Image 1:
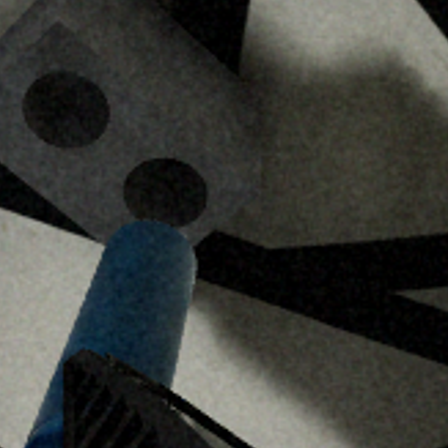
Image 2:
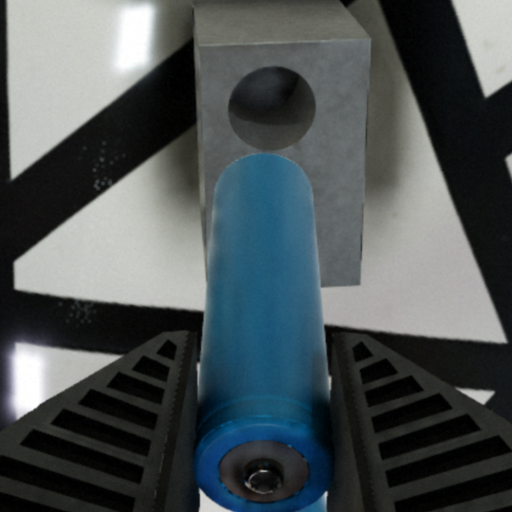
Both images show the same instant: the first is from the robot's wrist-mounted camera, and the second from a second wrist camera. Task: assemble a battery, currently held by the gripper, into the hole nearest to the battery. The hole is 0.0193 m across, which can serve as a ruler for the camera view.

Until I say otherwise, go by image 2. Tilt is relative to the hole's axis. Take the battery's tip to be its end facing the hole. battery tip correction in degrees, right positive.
-7
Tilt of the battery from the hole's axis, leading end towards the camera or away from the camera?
towards
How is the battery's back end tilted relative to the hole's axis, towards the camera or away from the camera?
away
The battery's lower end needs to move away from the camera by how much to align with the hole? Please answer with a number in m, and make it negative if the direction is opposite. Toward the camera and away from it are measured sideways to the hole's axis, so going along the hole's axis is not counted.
-0.0034
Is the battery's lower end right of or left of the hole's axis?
left
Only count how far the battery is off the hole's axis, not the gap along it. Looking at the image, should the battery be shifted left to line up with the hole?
No
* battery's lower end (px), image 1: [149, 261]
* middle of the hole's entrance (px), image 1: [165, 194]
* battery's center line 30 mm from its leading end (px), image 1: [125, 342]
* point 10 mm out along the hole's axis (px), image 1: [161, 219]
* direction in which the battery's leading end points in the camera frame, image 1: [0.13, -0.33, 0.94]
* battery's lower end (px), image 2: [263, 194]
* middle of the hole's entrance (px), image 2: [272, 109]
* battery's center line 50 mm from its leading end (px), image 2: [263, 380]
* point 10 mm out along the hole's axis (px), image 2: [277, 124]
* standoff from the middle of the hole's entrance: 0.0352 m
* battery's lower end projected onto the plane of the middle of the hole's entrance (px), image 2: [247, 131]
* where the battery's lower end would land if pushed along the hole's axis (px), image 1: [165, 167]
